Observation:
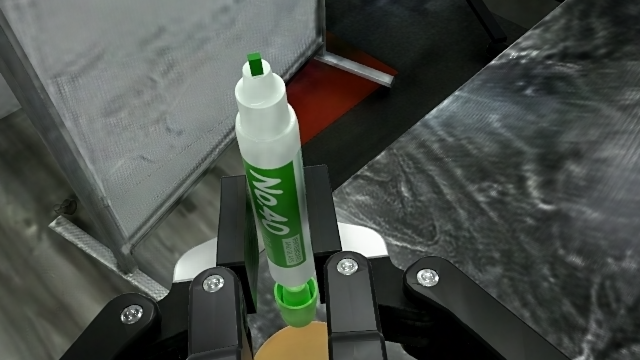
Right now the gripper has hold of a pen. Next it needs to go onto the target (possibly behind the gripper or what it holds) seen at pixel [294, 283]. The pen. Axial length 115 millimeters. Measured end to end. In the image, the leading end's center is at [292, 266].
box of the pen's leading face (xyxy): [269, 245, 315, 288]
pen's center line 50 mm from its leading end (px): [280, 202]
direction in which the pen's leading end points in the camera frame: [0.03, 0.54, 0.84]
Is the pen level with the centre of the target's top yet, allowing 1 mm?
no
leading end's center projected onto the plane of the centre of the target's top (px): [294, 284]
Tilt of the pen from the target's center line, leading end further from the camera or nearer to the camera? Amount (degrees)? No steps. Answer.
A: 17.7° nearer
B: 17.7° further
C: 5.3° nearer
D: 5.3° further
D
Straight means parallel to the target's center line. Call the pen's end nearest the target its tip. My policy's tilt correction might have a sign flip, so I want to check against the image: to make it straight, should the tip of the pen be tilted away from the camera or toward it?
The tip should be tilted toward the camera.
